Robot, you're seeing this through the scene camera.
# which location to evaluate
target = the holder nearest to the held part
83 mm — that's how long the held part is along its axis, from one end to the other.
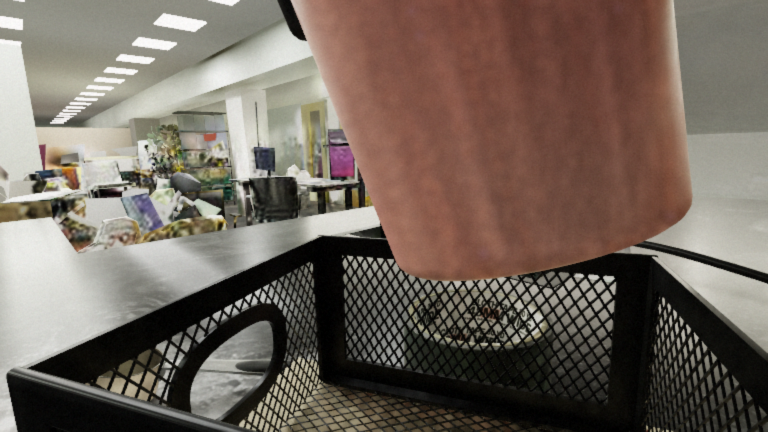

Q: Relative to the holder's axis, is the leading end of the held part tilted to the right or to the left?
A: right

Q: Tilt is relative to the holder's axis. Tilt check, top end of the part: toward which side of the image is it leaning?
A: Left

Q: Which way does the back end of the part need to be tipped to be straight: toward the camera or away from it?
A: The back end needs to be tipped toward the camera.

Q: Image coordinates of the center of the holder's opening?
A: (430,296)

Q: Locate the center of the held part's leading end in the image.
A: (527,238)

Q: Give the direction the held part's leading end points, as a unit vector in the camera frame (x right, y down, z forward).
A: [0.28, 0.96, 0.06]

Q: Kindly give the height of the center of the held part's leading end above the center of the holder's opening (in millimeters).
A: 13 mm

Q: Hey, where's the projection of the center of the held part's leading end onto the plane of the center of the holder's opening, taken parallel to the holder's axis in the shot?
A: (525,295)
